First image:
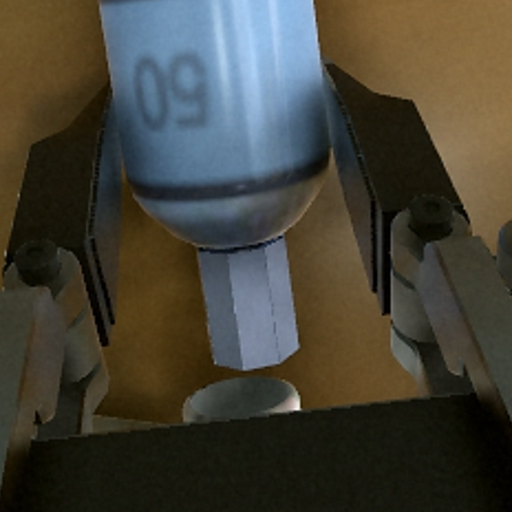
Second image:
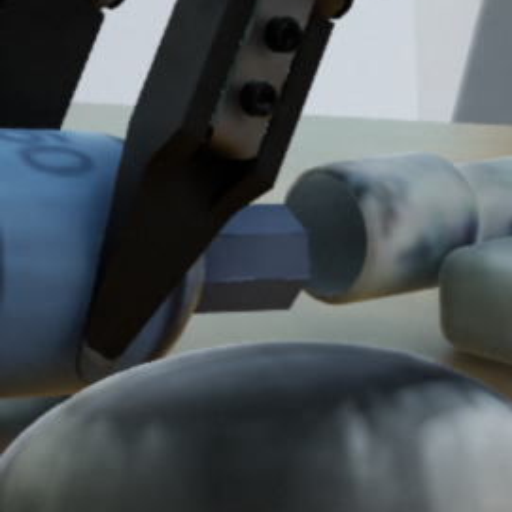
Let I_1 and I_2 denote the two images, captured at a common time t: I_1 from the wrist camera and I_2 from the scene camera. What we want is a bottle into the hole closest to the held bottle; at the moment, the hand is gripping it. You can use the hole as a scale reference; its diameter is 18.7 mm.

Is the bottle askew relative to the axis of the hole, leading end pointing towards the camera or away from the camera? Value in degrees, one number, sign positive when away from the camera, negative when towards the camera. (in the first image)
+6
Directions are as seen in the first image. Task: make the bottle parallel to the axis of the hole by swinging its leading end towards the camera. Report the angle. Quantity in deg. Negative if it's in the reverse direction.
+6
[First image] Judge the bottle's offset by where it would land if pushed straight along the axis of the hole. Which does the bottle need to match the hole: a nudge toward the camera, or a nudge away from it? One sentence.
It needs a nudge toward the camera.
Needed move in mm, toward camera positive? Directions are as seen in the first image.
2.8 mm
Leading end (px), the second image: (271, 257)
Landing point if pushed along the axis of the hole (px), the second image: (307, 252)
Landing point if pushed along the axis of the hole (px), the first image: (259, 387)
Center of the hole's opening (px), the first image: (239, 396)
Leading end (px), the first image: (254, 348)
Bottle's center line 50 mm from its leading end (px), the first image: (219, 94)
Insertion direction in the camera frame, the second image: [0.68, -0.09, 0.73]
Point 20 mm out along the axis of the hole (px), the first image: (226, 292)
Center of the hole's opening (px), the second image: (323, 235)
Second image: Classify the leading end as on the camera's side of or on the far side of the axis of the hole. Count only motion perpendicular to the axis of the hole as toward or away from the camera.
Far side
